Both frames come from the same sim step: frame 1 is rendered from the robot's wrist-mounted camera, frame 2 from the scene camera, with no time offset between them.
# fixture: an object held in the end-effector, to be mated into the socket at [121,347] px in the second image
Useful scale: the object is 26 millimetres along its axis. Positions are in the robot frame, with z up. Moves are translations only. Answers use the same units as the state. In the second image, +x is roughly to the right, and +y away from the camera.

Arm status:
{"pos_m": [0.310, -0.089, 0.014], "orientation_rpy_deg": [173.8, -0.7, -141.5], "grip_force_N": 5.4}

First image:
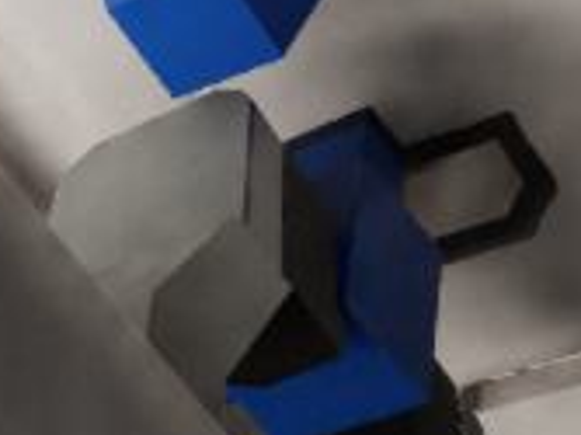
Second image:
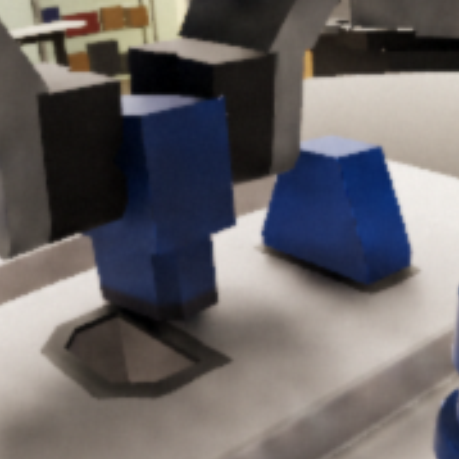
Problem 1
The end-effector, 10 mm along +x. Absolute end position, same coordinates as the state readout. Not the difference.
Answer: [0.320, -0.089, 0.014]
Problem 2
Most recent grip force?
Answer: 5.4 N
